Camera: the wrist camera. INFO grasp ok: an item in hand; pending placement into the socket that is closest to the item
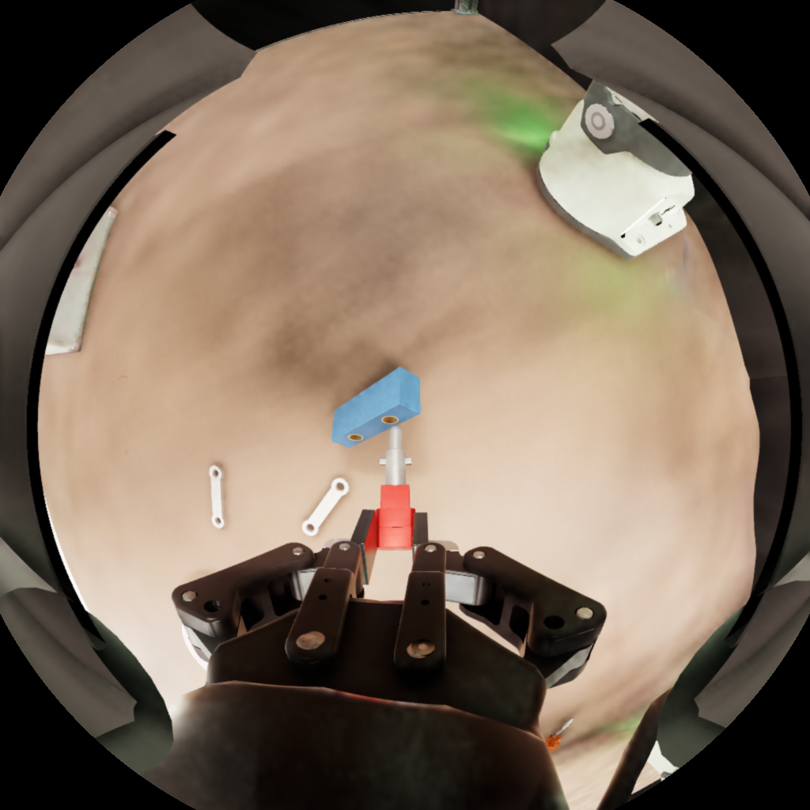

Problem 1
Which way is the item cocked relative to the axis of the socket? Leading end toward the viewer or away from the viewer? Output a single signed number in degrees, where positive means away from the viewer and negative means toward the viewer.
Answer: 5
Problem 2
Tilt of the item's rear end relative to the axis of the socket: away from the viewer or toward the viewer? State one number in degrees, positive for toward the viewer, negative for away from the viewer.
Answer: 5
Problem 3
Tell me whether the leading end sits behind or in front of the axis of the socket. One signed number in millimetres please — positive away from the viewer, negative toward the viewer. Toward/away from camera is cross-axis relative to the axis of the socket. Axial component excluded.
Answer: 0.5
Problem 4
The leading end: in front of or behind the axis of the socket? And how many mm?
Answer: 0.5 mm behind
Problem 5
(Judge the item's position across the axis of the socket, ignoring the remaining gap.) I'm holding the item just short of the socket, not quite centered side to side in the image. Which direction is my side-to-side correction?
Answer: Leftward.
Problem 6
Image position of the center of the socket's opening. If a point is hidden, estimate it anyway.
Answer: x=390, y=420
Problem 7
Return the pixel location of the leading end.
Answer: x=395, y=427
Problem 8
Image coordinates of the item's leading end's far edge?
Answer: x=395, y=430
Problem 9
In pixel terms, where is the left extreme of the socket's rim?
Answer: x=382, y=419
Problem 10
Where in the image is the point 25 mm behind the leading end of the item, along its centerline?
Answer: x=395, y=463
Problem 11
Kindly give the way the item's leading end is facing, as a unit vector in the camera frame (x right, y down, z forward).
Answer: [-0.01, -0.82, 0.57]
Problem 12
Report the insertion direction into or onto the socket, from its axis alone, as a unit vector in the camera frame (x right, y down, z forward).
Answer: [0.00, -0.86, 0.51]
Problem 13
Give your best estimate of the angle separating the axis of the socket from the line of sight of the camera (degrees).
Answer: 62
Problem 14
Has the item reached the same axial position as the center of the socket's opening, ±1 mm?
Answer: No
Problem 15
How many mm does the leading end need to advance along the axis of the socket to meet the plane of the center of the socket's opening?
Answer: 5.3 mm
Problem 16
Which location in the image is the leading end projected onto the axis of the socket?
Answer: x=389, y=427
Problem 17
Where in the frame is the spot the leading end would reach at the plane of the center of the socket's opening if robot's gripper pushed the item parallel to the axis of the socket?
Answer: x=395, y=420
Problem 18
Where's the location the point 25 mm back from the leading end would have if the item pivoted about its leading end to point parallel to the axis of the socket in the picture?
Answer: x=395, y=464
